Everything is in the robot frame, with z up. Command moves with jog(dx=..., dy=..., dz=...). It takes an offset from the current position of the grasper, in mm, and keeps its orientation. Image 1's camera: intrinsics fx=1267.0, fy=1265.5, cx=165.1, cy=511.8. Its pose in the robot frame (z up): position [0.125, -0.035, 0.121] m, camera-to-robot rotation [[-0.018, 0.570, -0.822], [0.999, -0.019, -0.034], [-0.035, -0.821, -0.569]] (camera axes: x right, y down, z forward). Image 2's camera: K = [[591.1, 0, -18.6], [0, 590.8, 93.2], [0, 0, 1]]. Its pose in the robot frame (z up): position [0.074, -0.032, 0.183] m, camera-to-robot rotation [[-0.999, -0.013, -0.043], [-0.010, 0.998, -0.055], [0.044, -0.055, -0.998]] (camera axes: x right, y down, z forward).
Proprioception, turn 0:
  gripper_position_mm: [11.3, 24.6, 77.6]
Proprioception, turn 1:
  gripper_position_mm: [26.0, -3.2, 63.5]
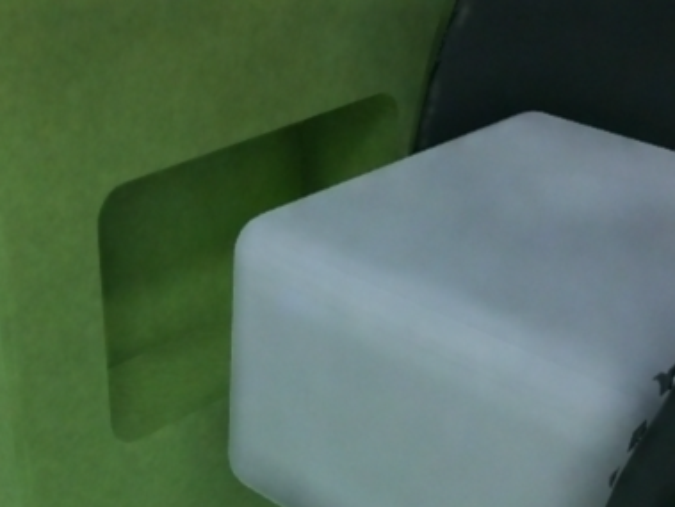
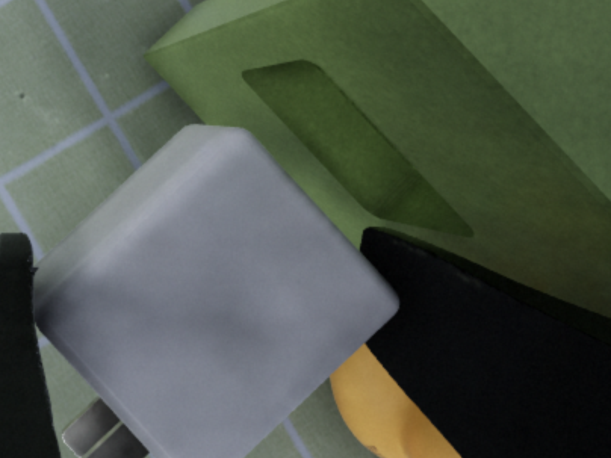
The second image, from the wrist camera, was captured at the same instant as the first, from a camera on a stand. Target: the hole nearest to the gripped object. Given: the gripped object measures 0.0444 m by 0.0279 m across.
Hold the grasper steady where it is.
jog(dx=0.0, dy=0.0, dz=0.0)
